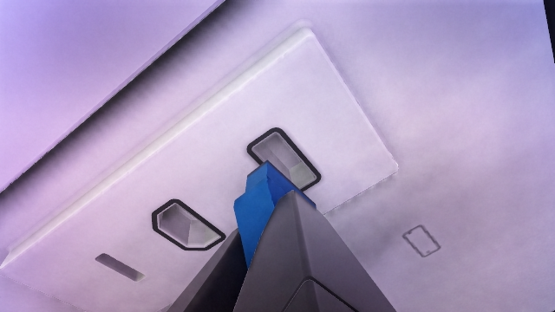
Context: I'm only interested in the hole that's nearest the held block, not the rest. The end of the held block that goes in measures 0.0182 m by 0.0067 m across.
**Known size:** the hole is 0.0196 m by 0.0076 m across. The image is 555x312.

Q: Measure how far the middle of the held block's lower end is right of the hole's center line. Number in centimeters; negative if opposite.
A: -0.23
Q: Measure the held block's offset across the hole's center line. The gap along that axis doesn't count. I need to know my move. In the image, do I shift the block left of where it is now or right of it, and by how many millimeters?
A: Right of it, 2.3 mm
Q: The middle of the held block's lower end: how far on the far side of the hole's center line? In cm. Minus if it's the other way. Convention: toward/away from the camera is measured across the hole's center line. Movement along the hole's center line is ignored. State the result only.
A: 0.02
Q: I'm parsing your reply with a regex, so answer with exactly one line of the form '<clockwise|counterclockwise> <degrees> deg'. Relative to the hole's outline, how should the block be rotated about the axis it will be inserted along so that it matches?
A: clockwise 6 deg
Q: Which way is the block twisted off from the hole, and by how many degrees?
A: Counterclockwise, 6°
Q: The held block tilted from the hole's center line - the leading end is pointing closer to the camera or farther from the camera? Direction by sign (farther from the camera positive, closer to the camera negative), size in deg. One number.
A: 4
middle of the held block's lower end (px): [282, 190]
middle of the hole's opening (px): [285, 164]
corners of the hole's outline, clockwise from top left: [252, 148], [276, 132], [315, 178], [294, 191]
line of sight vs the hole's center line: 37°
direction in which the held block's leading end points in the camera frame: [0.00, -0.53, 0.85]
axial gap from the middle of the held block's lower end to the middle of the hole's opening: 1.00 cm
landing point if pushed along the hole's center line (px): [277, 166]
